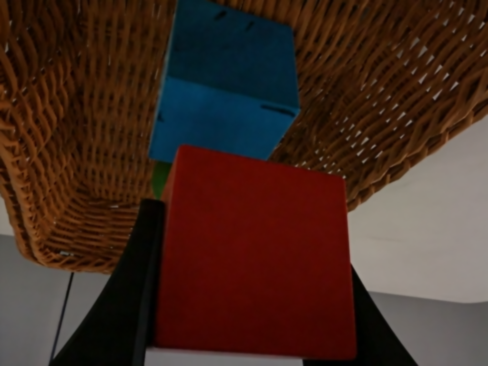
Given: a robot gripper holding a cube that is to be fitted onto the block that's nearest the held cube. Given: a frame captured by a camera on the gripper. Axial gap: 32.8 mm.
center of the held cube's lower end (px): [240, 192]
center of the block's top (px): [217, 137]
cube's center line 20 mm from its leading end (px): [237, 251]
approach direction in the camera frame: [0.00, -0.85, 0.53]
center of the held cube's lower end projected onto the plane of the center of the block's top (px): [241, 116]
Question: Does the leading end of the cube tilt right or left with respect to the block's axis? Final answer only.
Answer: right
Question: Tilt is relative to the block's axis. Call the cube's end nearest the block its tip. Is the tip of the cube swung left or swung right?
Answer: It's swung right.
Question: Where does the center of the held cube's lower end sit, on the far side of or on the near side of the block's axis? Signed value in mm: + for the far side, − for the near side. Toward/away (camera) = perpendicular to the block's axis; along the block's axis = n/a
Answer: -13.0
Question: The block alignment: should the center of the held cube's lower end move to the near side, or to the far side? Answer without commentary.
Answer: far side
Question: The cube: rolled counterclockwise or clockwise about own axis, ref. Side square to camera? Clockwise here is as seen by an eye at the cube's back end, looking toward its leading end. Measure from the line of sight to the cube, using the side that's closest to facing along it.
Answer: clockwise
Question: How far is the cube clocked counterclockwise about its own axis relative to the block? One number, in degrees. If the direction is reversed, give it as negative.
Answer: 1
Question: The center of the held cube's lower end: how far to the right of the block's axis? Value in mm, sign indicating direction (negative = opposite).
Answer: 9.0
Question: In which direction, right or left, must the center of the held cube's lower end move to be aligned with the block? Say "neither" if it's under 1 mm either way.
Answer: left
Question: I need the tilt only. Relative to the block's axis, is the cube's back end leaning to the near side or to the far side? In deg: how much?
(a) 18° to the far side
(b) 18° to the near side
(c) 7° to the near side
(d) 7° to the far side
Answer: d
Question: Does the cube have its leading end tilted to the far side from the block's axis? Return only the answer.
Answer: no
